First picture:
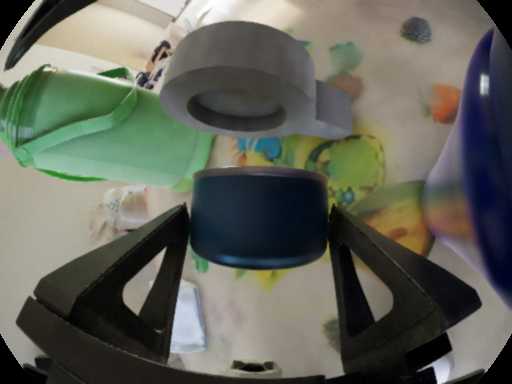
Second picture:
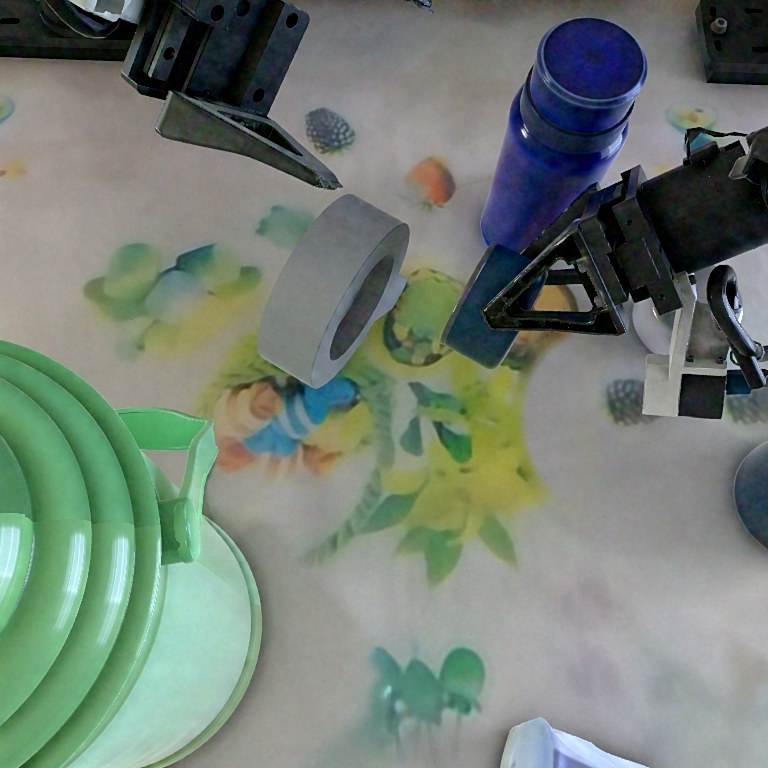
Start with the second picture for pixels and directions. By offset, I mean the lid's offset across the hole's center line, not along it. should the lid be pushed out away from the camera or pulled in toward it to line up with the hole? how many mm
pulled in toward the camera, 6.5 mm
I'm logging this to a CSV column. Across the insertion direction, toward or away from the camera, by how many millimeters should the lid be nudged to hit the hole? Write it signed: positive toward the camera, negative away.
6.5
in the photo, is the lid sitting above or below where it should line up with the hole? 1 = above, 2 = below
1
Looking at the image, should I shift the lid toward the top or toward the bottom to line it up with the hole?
Shift it toward the bottom of the image.
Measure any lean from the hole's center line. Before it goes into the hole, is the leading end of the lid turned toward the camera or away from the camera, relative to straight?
toward
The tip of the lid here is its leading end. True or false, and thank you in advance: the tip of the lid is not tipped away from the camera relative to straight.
True
